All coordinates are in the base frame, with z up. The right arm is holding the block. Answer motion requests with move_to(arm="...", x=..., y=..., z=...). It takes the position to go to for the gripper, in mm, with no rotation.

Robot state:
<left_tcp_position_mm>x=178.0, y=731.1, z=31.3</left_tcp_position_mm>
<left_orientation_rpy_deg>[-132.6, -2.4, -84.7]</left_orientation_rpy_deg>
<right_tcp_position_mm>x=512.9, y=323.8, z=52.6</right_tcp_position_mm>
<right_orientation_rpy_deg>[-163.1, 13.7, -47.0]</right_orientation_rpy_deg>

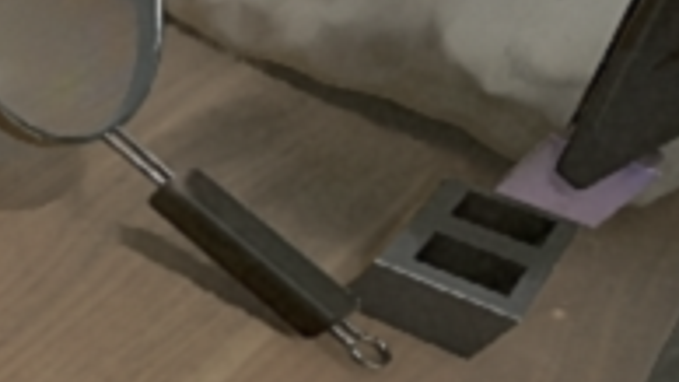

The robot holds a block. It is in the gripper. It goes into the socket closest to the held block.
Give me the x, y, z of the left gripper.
x=178.0, y=731.1, z=31.3

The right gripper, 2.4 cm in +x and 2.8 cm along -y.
move_to(arm="right", x=536.9, y=295.8, z=52.6)
